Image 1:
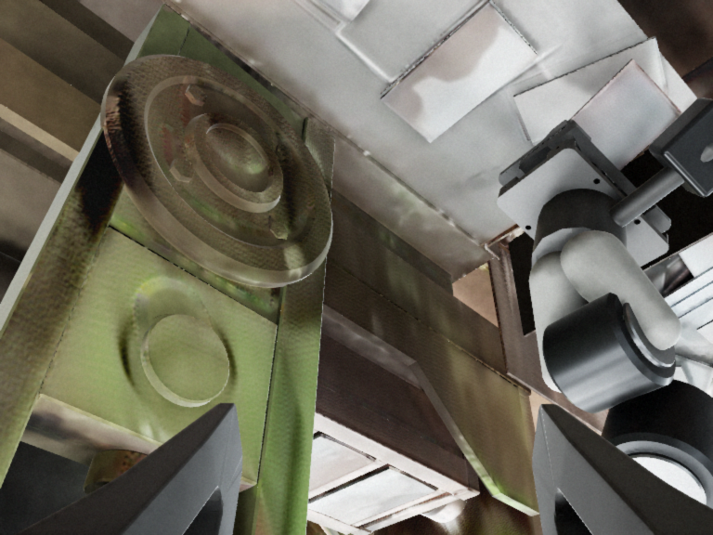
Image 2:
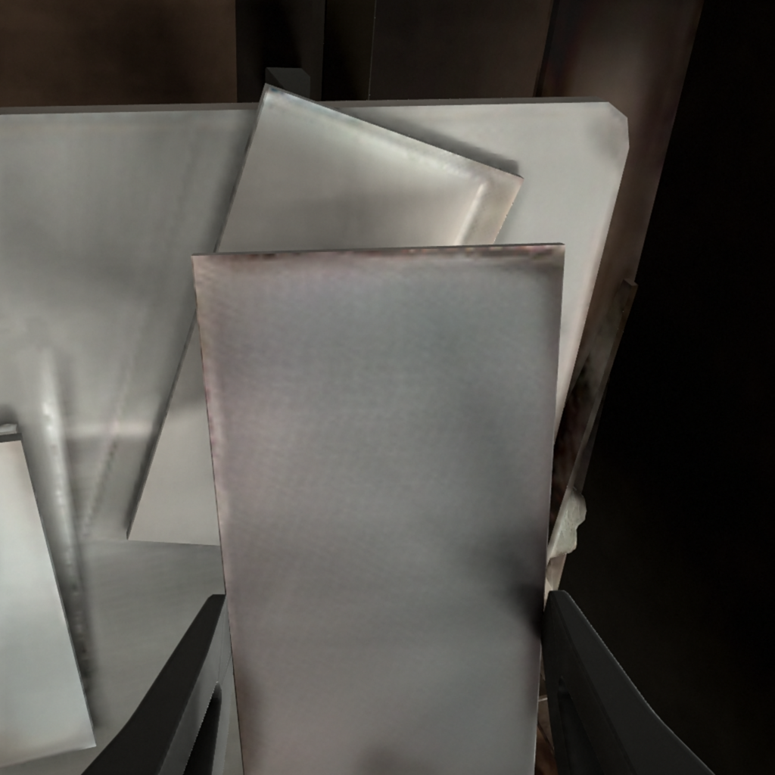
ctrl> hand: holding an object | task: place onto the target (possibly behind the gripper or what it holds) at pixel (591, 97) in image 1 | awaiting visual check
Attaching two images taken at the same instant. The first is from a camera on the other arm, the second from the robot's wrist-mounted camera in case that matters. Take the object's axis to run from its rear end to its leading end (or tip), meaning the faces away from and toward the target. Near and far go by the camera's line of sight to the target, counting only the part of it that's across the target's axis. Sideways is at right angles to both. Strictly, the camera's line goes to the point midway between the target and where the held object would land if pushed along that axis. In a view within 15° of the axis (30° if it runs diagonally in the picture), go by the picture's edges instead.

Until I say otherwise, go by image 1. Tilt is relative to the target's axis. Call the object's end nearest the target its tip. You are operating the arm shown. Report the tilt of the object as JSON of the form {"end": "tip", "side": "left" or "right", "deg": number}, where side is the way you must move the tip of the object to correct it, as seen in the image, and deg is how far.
{"end": "tip", "side": "right", "deg": 11}
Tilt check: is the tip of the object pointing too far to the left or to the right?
left
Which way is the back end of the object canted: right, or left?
It's canted right.
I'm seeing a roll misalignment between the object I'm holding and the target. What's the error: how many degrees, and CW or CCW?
21° CCW
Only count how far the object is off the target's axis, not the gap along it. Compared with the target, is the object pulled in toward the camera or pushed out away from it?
Pushed out
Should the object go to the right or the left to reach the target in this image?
The right
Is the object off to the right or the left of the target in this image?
The left
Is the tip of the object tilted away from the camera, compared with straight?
Yes
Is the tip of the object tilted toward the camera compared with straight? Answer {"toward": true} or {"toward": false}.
{"toward": false}
